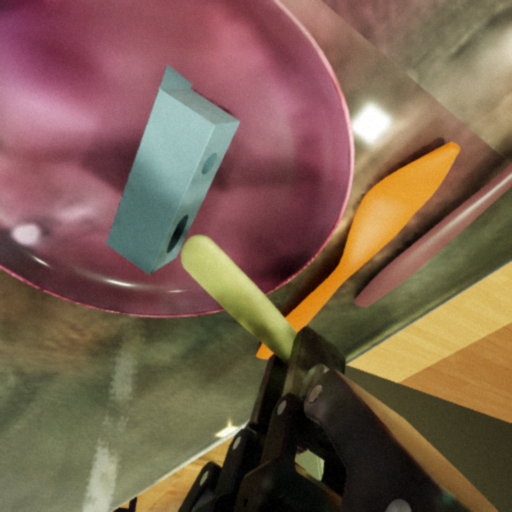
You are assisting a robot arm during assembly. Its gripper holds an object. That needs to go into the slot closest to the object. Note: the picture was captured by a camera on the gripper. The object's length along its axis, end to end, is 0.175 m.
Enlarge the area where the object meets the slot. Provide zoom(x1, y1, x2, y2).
zoom(130, 140, 340, 350)
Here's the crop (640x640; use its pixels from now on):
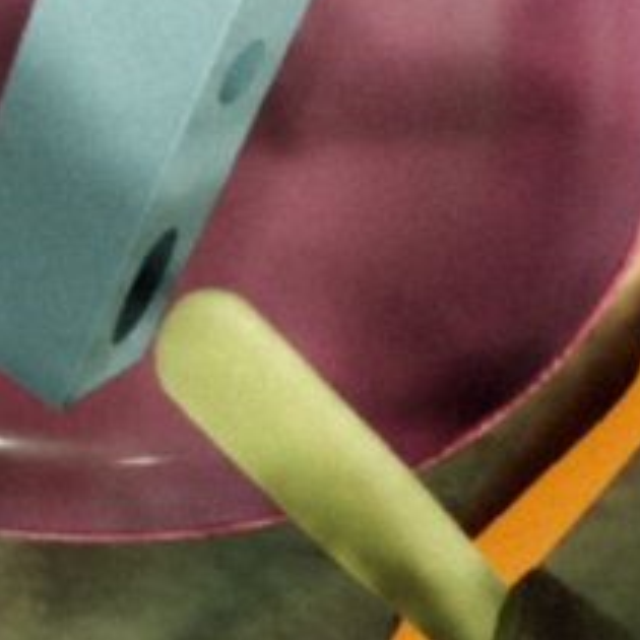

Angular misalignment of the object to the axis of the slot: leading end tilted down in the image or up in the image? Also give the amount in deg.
Up, 10 degrees

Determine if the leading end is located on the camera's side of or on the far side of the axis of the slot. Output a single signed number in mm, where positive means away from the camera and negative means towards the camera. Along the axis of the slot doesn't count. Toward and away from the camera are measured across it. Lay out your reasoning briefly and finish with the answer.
Leading end at (169, 311), slot at (144, 287)
Gap along the axis ≈ 4.5 mm
Pushed straight in, it lands at (145, 293)
Its miss has a component of 4.1 px away from the camera
Scale that way ≈ 2.12 px/mm
Offset = 4.1 / 2.12 = 1.9 mm
Answer: 1.9

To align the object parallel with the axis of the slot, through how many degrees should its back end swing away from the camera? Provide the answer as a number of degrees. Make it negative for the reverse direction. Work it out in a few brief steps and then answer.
If it were straight, the object would be seen about 74° from end-on
It's seen about 72° from end-on
Its back end leans 74 - 72 = 2° towards the camera, so its leading end points away from the camera
Answer: 2

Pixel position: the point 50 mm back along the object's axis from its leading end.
(414, 562)

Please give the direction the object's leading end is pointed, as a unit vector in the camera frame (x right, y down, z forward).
[-0.70, -0.69, 0.16]

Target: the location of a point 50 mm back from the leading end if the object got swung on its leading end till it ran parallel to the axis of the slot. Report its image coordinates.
(455, 514)
